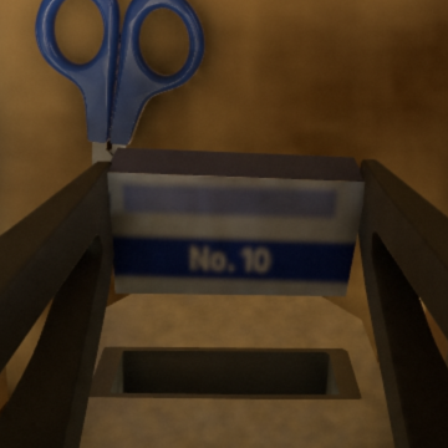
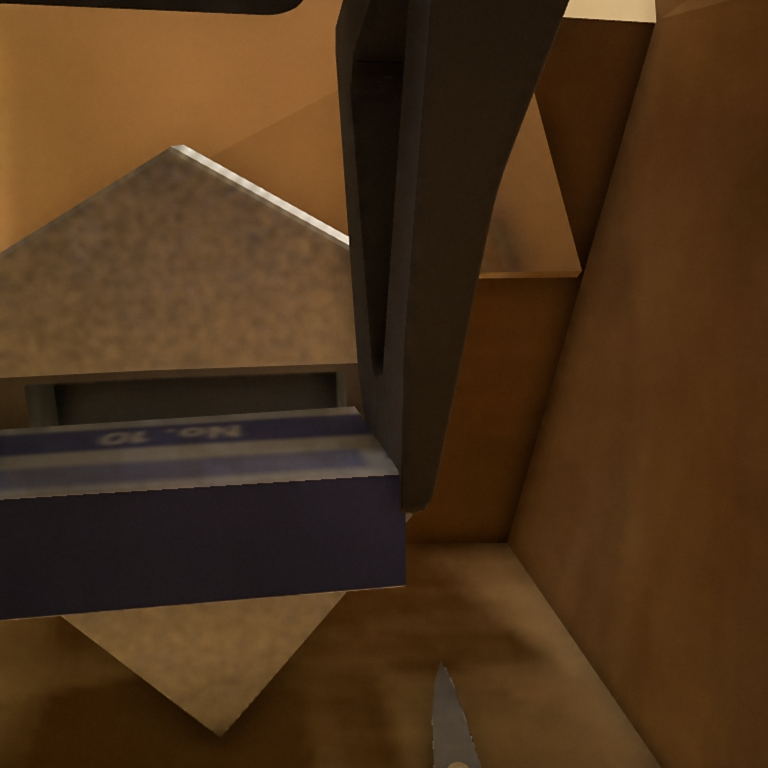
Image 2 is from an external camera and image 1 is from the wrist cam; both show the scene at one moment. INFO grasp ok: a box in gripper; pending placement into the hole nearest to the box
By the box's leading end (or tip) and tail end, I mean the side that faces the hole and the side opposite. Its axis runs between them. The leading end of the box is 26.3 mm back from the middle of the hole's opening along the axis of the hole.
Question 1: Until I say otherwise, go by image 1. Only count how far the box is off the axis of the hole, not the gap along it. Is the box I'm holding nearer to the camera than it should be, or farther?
It's nearer than it should be.
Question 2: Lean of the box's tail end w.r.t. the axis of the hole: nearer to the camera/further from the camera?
nearer
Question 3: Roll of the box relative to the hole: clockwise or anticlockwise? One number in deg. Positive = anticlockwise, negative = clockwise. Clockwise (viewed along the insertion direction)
0
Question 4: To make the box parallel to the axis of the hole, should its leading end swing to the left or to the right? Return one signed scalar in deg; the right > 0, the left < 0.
0
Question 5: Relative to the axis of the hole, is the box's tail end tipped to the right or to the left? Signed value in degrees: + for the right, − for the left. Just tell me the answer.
0
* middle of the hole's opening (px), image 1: (226, 371)
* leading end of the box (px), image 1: (232, 277)
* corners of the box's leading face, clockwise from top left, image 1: (126, 258), (336, 262), (347, 298), (114, 294)
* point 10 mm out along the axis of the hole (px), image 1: (228, 334)
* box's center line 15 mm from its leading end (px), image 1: (235, 217)
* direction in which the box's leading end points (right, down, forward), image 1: [-0.06, 0.96, 0.27]
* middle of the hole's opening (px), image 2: (193, 418)
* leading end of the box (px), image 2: (175, 463)
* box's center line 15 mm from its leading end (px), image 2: (162, 506)
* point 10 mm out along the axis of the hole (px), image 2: (189, 440)
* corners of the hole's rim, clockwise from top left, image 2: (23, 384), (346, 368), (347, 448), (36, 469)
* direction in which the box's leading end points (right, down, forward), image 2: [-0.16, -0.23, 0.96]
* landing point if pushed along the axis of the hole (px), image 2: (189, 400)
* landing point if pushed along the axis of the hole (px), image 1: (227, 381)
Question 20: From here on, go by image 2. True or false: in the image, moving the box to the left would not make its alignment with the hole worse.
False
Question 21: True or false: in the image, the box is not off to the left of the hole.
False
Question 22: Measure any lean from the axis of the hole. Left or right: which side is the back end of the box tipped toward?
Left
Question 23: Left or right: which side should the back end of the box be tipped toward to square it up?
Right
